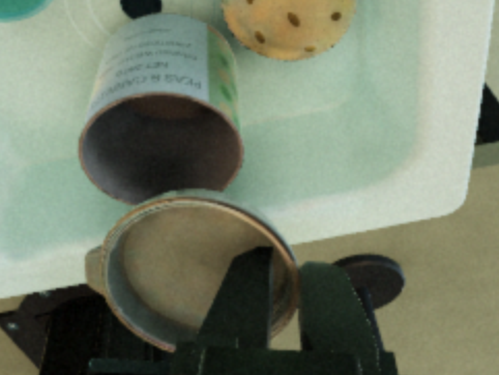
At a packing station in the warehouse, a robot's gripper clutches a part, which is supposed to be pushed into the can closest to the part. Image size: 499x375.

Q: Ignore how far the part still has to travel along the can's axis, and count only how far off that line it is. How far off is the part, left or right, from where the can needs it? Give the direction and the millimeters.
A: 16 mm right
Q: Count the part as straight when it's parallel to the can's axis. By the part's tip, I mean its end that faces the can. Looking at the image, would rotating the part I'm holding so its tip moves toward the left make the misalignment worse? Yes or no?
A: No
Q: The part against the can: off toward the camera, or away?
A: away
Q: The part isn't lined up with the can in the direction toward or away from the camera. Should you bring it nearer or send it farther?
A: Nearer
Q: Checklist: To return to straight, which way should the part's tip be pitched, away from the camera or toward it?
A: The tip should be pitched 14° toward the camera.
